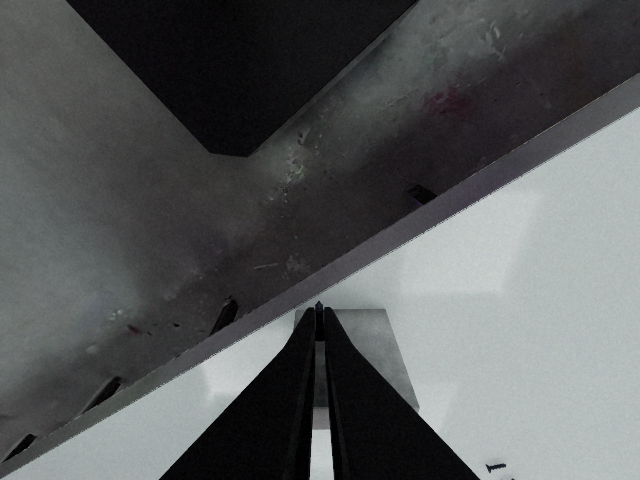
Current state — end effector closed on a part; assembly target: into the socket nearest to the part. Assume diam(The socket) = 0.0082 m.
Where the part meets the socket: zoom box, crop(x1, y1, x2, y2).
crop(220, 280, 360, 420)
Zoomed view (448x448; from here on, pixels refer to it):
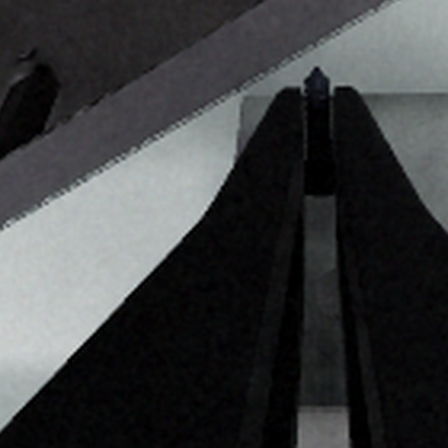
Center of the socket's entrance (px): (341, 292)
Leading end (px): (319, 178)
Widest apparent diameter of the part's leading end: 51 px
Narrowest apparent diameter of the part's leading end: 37 px
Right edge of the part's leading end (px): (345, 177)
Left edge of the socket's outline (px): (314, 292)
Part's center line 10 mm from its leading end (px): (318, 120)
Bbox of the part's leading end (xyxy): [294, 160, 345, 197]
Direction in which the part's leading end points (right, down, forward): [0.02, 0.93, 0.36]
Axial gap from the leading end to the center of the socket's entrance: 19.7 mm
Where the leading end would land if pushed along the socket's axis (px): (322, 270)
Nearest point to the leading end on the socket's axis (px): (341, 199)

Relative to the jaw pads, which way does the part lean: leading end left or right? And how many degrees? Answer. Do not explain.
0.1° right

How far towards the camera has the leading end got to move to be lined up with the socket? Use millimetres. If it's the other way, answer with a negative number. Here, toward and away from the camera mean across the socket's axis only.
3.6

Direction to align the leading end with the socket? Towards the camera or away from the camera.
Towards

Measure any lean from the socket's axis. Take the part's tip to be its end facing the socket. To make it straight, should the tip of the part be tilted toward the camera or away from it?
The tip should be tilted 5.6° away from the camera.

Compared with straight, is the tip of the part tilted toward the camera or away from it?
The tip is tilted 5.6° toward the camera.
